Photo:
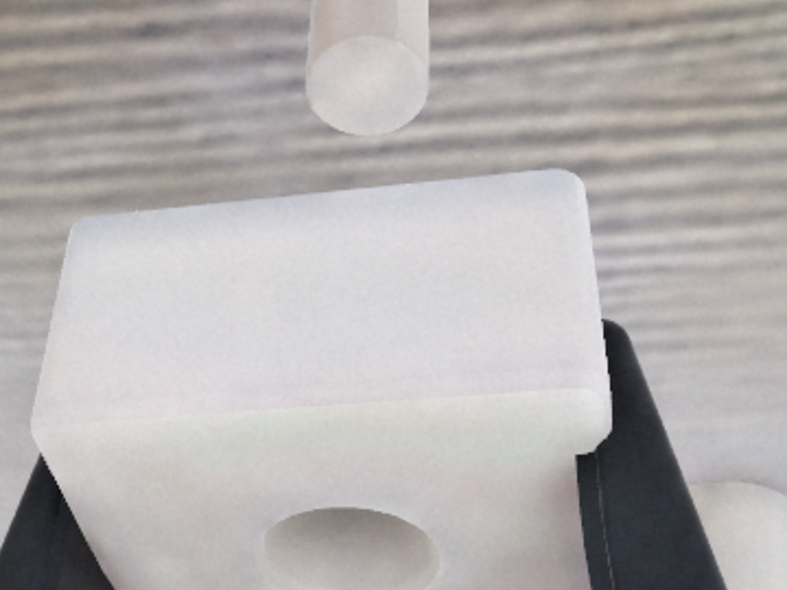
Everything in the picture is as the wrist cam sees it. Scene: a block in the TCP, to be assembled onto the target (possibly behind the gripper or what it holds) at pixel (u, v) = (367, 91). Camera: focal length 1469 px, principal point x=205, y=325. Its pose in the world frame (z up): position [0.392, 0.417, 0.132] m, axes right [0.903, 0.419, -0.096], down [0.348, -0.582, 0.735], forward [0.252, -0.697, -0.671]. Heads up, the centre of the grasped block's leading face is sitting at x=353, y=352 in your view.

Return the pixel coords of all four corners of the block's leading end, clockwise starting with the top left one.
x=63, y=217, x=586, y=158, x=603, y=469, x=179, y=497
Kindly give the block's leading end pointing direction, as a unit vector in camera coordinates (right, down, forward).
[0.08, -0.75, 0.66]
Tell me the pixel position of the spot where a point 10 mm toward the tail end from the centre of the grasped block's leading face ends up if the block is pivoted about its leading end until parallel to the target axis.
x=348, y=478
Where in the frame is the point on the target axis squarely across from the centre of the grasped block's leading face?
x=360, y=294
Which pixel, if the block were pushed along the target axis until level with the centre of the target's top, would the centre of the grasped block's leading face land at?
x=360, y=149
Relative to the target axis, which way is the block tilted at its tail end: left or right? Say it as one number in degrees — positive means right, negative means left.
0.6
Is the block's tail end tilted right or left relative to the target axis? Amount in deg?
0.6° right
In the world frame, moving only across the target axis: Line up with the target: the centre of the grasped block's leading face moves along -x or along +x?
-x
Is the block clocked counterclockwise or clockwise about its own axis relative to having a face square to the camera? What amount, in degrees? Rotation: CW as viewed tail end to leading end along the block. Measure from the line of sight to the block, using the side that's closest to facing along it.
9.7° counterclockwise
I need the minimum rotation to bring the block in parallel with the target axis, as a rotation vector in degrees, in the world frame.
[0, -1, 0]
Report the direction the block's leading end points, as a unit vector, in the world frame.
[-0.02, 0.01, -1.00]
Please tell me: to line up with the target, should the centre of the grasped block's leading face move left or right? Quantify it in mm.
0.3 mm right
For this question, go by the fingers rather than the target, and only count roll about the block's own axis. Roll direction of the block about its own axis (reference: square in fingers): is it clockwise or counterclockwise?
clockwise
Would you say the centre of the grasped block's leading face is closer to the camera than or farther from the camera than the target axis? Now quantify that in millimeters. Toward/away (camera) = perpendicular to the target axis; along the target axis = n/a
5.3 mm farther
